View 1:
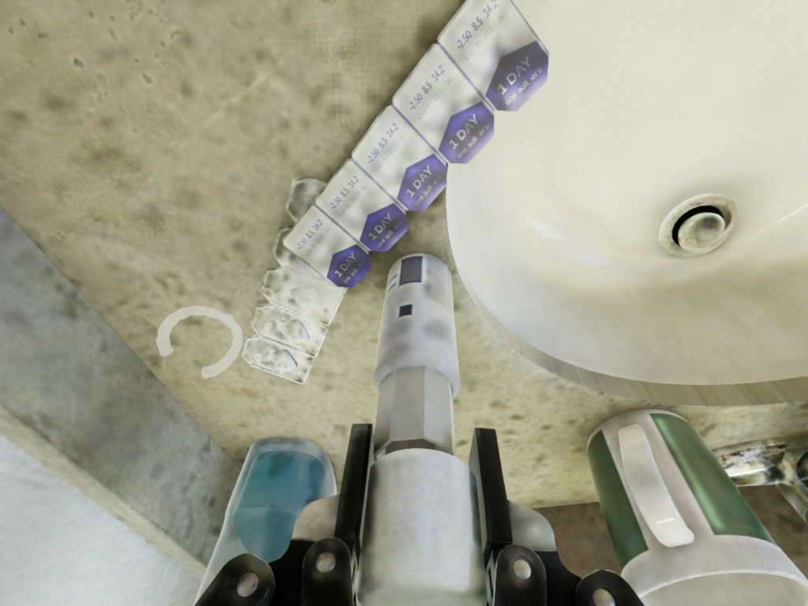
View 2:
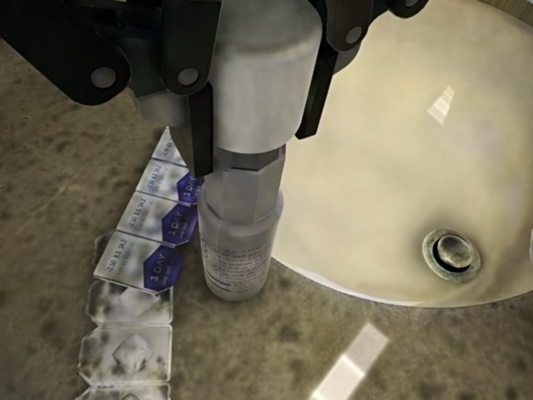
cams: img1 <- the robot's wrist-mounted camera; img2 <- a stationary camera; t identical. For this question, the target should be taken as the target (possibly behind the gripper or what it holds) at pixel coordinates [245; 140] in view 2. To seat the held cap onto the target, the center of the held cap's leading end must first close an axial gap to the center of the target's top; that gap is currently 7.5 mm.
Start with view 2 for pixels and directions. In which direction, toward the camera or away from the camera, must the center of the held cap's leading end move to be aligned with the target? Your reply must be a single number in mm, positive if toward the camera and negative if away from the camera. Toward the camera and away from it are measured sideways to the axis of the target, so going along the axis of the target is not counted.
+4.4
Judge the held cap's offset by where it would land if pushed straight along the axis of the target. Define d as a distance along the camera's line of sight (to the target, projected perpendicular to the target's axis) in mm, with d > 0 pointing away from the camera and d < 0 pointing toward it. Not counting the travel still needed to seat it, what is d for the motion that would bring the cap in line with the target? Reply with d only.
-4.4
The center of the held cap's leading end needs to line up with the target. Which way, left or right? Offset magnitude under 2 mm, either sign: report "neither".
neither
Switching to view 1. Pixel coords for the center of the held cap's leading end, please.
[421, 476]
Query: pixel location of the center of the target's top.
[414, 462]
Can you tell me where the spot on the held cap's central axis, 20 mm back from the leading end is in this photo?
[420, 540]
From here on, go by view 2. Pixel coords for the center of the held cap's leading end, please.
[247, 115]
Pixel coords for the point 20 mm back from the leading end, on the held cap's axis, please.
[251, 67]
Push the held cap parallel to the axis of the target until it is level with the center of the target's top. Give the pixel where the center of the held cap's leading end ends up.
[246, 131]
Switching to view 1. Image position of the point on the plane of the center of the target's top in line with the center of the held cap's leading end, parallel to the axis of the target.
[421, 456]
